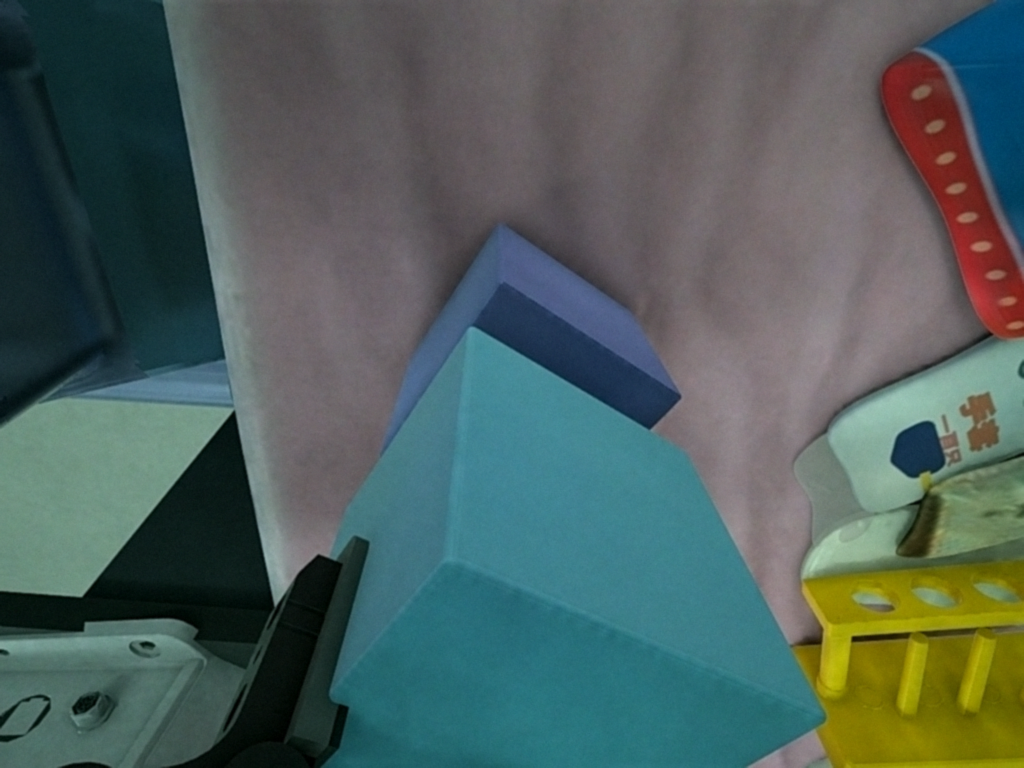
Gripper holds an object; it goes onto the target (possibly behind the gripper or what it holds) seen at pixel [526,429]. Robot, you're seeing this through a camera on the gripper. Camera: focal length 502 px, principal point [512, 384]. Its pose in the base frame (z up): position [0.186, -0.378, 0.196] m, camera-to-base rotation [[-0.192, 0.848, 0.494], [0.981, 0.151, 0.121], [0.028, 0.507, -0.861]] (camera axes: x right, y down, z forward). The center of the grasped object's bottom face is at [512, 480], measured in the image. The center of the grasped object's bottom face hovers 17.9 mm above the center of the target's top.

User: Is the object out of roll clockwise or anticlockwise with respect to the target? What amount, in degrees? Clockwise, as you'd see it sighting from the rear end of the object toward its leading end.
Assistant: 0°
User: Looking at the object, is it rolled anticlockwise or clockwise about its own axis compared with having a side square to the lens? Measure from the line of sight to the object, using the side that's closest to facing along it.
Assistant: clockwise
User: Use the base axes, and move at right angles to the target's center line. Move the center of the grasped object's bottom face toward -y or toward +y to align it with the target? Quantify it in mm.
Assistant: +y, 4 mm
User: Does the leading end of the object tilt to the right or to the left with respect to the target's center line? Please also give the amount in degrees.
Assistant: 0°
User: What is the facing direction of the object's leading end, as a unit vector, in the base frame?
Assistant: [0.01, 0.00, -1.00]
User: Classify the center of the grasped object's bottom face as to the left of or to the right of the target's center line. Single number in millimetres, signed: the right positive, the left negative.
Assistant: -5
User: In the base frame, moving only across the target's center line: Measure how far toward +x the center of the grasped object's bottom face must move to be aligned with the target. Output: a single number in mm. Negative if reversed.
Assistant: -6
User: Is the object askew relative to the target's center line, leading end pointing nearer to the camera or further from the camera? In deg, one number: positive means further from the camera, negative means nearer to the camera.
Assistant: 0
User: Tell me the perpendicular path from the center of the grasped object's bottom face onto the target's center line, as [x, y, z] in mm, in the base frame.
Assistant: [-6.1, 4.1, 0.0]
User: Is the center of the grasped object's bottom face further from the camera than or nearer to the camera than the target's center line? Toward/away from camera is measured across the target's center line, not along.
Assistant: further
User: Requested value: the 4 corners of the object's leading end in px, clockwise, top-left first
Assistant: [470, 322], [687, 450], [541, 592], [345, 509]
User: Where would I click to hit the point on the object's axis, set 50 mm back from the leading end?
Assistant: [519, 647]
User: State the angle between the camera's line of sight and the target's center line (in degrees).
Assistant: 36°
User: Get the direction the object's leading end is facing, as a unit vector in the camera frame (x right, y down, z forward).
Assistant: [-0.03, -0.50, 0.86]
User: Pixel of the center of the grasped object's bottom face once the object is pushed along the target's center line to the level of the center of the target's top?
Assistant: [510, 442]
